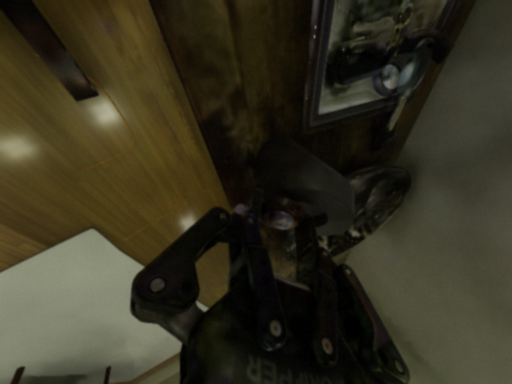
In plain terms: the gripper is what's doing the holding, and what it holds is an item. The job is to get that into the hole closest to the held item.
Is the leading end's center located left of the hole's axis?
yes

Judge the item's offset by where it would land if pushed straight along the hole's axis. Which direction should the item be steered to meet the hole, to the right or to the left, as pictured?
It should be steered to the right.

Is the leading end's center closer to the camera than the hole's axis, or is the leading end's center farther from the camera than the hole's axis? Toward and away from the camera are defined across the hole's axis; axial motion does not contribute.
closer

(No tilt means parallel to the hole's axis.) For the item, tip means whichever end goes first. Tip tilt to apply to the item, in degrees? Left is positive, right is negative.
-4°

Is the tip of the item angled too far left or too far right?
Too far left

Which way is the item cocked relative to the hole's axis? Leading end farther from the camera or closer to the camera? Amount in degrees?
1 degree farther

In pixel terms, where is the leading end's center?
(280, 201)

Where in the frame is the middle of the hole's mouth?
(301, 215)

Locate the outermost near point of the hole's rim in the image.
(305, 203)

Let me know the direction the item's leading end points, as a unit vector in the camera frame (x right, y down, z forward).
[0.23, -0.80, 0.56]

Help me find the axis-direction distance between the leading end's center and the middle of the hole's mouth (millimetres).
2.2

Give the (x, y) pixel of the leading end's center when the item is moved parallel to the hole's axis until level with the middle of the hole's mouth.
(280, 199)
